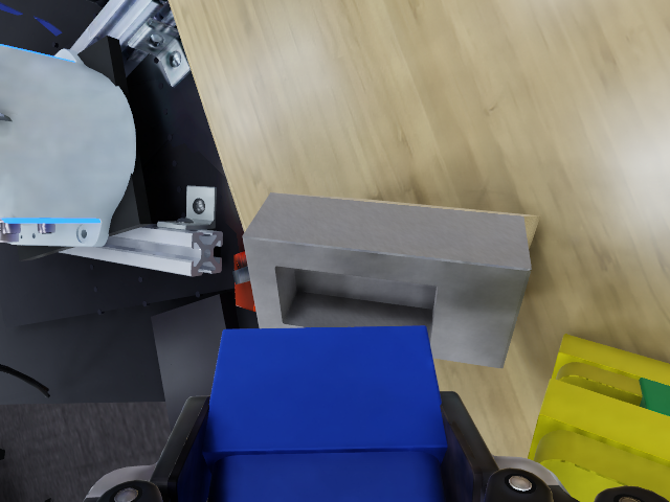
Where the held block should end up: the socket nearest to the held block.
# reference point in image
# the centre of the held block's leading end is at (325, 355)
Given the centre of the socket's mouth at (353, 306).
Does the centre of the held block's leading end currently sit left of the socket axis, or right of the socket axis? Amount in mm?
4.8 mm left

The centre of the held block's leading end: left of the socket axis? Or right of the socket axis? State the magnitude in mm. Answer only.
4.8 mm left

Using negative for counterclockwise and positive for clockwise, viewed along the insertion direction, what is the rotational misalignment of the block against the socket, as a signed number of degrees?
+2°

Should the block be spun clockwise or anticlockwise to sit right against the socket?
anticlockwise
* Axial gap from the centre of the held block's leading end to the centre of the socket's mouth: 41.0 mm

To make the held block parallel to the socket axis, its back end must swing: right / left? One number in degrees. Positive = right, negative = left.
-15

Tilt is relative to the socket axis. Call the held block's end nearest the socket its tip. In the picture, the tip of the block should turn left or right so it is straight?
right
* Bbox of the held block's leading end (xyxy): [222, 325, 427, 382]
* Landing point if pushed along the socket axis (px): (350, 276)

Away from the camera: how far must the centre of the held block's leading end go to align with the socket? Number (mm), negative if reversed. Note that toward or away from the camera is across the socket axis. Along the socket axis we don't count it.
15.8

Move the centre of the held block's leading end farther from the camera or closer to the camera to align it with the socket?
Farther

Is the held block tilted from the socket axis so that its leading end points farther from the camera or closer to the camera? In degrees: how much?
3° closer

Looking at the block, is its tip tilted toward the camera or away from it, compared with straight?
toward
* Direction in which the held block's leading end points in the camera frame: [-0.02, -0.69, 0.72]
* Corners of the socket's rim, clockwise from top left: (274, 265), (438, 286), (430, 345), (282, 323)
